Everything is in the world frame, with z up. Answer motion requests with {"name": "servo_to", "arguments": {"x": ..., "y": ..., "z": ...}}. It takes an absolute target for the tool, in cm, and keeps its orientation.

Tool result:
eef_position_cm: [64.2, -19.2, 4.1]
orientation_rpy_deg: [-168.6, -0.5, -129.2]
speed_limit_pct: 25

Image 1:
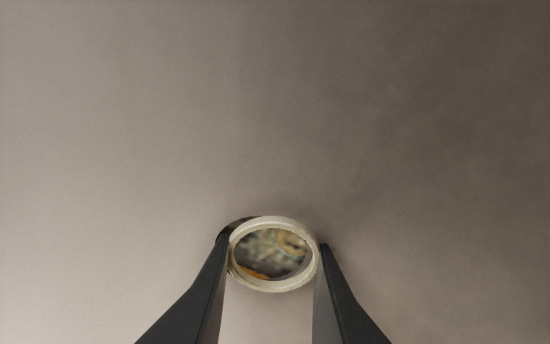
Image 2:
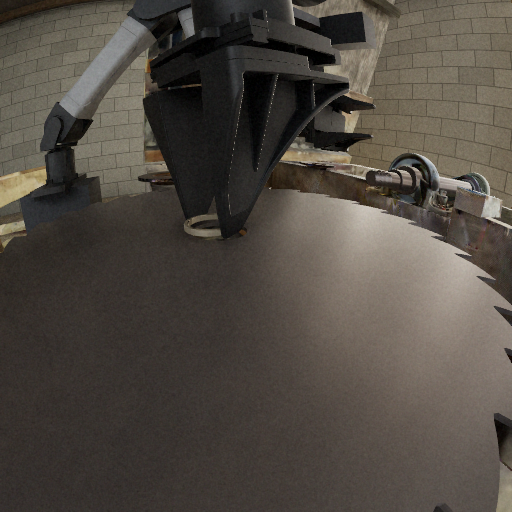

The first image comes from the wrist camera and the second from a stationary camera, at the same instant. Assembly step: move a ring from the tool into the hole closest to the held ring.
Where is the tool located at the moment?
[64.2, -19.2, 4.1]
